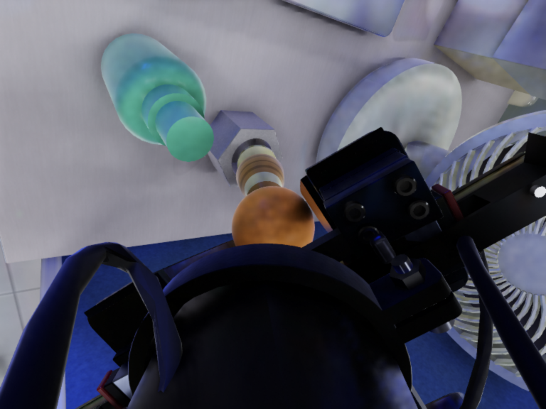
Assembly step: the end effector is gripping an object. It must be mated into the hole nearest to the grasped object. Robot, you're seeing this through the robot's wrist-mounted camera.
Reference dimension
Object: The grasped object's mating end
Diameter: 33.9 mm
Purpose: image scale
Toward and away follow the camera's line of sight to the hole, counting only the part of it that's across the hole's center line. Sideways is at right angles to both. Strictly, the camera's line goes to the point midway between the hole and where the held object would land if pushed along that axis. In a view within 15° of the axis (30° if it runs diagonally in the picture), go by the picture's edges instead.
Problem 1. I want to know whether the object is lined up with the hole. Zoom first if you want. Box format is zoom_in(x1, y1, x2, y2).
zoom_in(180, 110, 380, 310)
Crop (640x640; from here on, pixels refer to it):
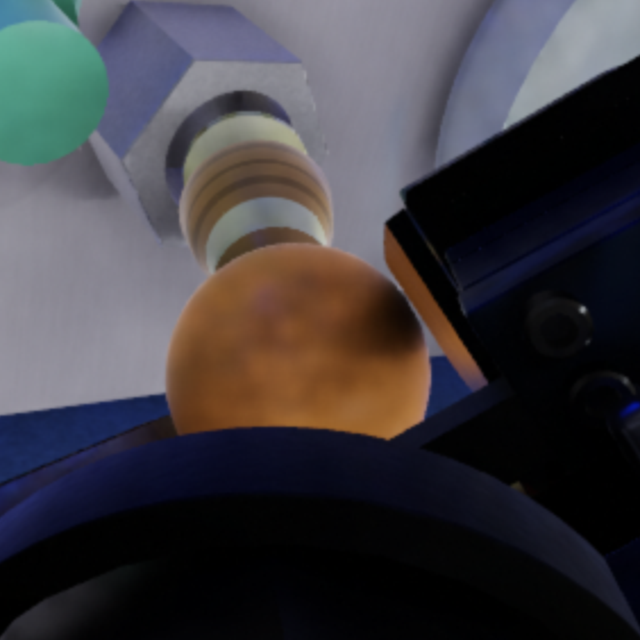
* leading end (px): (246, 170)
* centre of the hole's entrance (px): (231, 157)
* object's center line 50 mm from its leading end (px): (273, 278)
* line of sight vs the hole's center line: 38°
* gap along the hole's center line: 7.1 mm
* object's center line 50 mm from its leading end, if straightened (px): (354, 281)
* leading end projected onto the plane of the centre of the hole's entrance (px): (233, 157)
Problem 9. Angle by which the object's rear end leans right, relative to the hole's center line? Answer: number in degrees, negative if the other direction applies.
-13
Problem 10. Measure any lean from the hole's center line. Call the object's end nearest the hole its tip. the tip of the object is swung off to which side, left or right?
right
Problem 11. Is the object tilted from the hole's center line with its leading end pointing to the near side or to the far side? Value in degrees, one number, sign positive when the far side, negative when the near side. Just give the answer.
16
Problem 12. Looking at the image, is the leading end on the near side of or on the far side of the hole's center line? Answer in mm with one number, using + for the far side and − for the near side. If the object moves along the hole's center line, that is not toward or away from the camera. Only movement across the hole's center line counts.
0.3
